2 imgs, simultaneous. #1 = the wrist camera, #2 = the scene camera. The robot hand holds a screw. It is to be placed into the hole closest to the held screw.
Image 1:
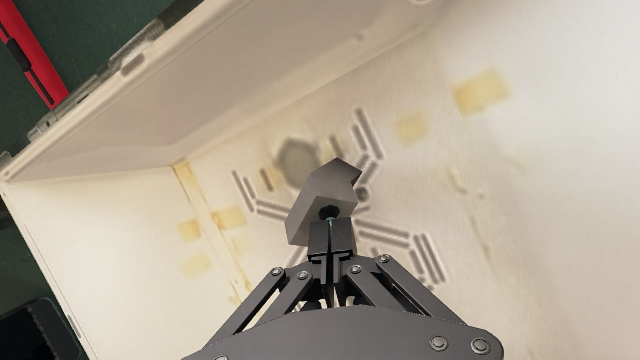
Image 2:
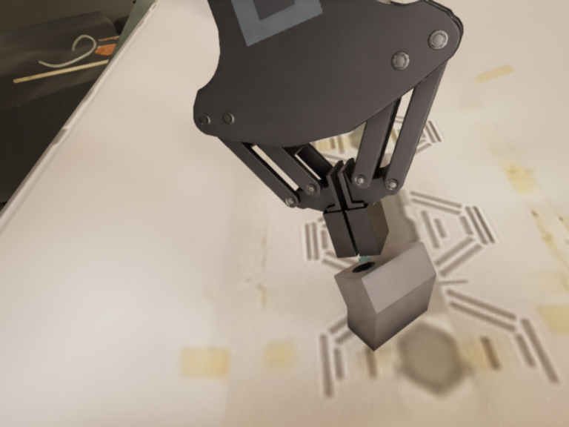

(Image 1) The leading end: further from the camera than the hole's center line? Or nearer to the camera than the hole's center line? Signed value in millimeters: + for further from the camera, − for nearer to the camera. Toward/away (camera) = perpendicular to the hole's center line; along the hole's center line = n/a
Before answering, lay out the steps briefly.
Image 1: leading end at [330, 219], hole at [328, 213]
Image 2: leading end at [365, 261], hole at [363, 267]
Let g be the gap along the axis, d the offset away from image 1's camera, and s the offset to the right in image 1
s ≈ -0.2 mm
In image 1 it looks 2.8 mm out along the axis: 0.75 g + 0.67 d = 2.8
In image 2 it looks 1.7 mm out along the axis: 0.96 g + 0.24 d + 0.1 s = 1.7
Solving: g = 1.0 mm, d = 3.0 mm
Answer: 3.0
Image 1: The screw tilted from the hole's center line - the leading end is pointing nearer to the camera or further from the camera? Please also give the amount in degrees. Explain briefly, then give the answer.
If it were straight, the screw would be seen about 49° from end-on
It's seen about 54° from end-on
Its rear end leans 54 - 49 = 5° further from the camera, so its leading end points nearer to the camera
Answer: nearer, 5°
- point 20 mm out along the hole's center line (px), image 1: [340, 251]
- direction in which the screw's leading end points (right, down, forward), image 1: [-0.10, -0.74, 0.67]
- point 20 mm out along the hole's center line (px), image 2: [342, 218]
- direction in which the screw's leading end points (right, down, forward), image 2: [0.27, 0.96, 0.05]
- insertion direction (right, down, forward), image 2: [0.40, 0.91, 0.06]
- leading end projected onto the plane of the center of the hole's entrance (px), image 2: [366, 263]
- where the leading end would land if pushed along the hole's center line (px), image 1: [329, 218]
